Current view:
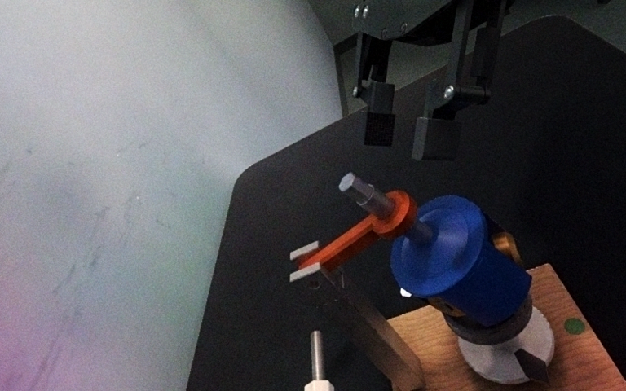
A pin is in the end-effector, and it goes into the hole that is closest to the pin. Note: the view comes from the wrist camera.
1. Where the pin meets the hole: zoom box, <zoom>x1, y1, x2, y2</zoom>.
<zoom>240, 261, 370, 391</zoom>
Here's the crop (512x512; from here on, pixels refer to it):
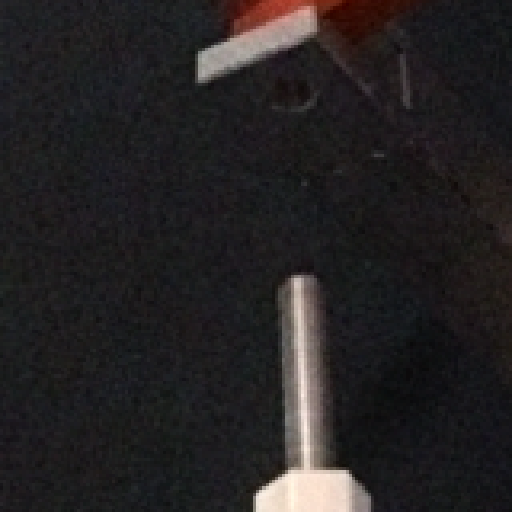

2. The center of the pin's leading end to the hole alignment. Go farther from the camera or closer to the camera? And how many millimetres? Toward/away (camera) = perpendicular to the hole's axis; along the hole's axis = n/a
7.5 mm closer

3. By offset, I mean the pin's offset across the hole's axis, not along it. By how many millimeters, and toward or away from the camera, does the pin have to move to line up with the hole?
7.5 mm toward the camera.

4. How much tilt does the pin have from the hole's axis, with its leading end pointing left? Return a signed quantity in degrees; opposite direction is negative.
1

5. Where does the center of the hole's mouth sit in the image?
[291, 95]

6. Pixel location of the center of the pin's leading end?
[301, 283]

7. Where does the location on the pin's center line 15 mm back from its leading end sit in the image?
[307, 389]

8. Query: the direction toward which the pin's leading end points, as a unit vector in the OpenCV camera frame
[-0.04, -0.64, 0.76]

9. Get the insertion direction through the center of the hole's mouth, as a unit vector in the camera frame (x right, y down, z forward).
[-0.03, -0.64, 0.77]

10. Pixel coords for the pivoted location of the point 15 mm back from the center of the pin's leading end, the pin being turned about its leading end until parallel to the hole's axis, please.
[305, 388]

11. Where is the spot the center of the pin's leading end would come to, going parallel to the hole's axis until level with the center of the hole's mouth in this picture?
[295, 127]

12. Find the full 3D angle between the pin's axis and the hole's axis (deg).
1
